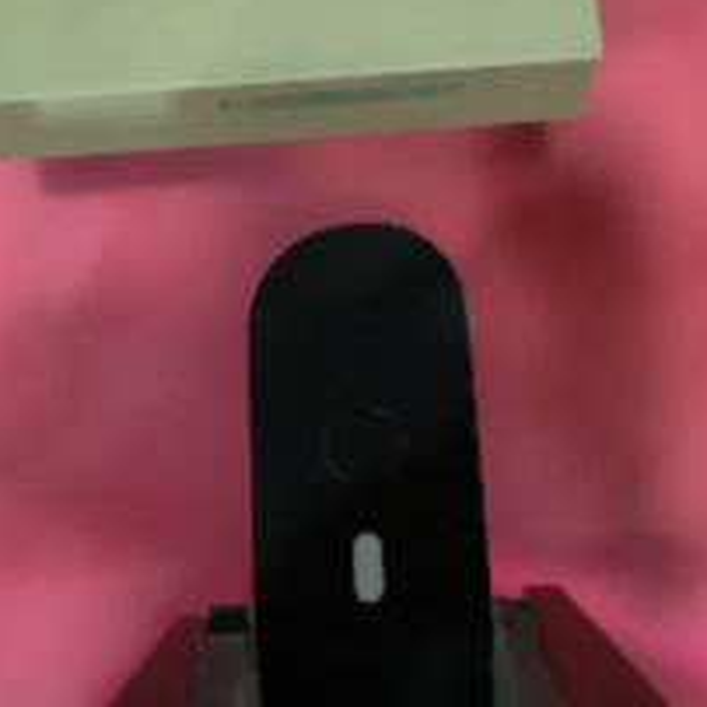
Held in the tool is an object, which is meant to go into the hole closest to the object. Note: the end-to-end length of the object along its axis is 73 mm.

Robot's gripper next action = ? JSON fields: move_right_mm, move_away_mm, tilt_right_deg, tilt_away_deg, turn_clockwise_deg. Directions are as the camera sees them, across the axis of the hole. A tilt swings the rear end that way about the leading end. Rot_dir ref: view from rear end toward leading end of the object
{"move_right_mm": -0.1, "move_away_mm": -5.0, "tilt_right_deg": 1, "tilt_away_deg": 2, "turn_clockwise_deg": 0}
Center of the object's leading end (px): (351, 225)
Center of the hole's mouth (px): (341, 97)
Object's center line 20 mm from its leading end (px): (365, 476)
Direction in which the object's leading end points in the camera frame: [-0.06, -0.93, 0.35]
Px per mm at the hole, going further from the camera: 5.1
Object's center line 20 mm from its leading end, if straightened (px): (370, 477)
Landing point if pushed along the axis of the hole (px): (344, 121)
